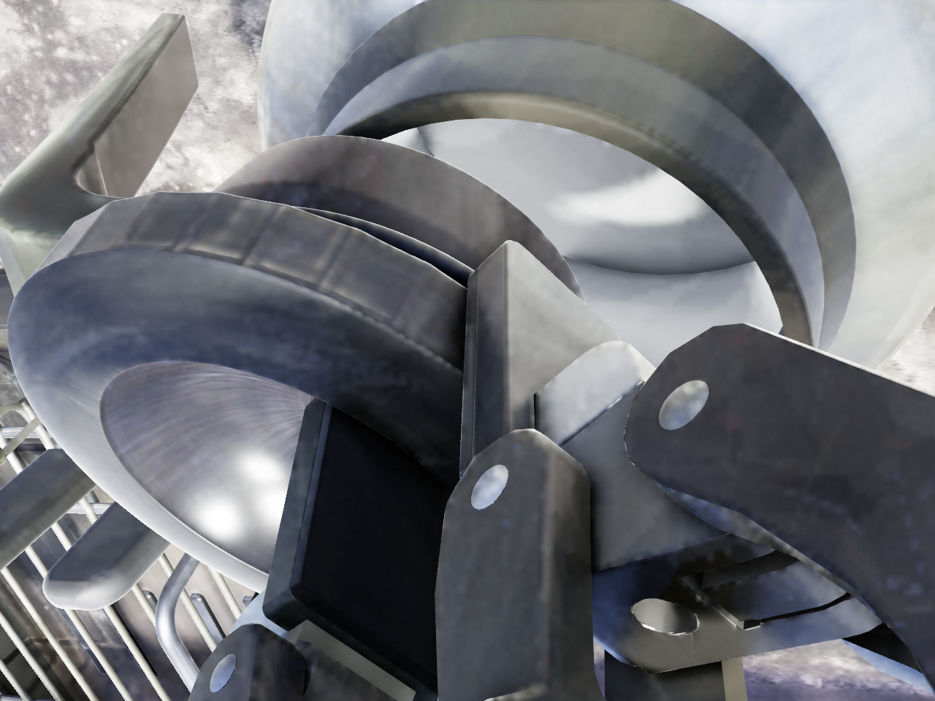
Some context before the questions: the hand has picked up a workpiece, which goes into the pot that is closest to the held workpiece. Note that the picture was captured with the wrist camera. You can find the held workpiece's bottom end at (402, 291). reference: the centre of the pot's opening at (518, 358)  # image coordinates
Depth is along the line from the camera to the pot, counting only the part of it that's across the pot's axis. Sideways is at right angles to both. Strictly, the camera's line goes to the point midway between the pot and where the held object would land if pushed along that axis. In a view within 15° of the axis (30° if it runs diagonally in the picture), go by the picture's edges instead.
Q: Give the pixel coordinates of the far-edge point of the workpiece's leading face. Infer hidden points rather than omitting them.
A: (365, 387)

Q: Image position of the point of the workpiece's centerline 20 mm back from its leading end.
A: (353, 383)

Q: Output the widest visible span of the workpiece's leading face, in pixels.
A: 399 px

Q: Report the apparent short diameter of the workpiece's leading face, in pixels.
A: 240 px

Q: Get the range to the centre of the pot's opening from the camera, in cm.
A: 19.1 cm

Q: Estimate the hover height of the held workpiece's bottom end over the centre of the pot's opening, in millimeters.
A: 9.9 mm

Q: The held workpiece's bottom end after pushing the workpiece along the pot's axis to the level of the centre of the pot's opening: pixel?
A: (421, 259)

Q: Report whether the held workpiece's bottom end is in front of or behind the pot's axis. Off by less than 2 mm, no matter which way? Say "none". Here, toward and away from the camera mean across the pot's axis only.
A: In front

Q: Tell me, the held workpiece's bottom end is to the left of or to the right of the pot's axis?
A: Left

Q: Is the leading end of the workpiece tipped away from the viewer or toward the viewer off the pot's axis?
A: Toward

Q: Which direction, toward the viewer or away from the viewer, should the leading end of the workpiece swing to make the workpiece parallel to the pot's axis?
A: Away
